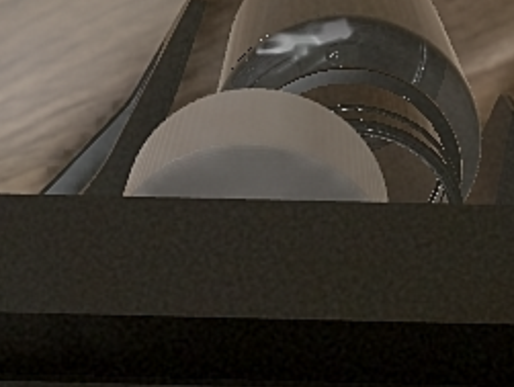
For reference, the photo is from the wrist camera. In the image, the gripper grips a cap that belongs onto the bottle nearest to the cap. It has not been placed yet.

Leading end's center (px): (256, 209)
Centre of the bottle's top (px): (351, 227)
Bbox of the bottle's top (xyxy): [237, 122, 465, 325]
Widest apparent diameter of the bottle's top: 228 px
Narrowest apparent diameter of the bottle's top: 202 px
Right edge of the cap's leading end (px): (387, 210)
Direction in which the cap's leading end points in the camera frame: [0.07, -0.34, 0.94]
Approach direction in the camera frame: [0.07, -0.33, 0.94]
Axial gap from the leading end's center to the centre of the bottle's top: 3.2 mm
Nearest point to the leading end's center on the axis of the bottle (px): (352, 238)
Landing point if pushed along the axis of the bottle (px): (257, 198)
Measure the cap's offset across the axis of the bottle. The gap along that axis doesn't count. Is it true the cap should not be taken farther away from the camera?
No
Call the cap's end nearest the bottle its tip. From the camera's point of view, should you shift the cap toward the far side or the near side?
The far side
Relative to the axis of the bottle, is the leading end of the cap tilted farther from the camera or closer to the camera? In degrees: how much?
Closer, 1°
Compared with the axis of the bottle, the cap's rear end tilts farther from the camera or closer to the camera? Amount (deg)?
Farther, 1°
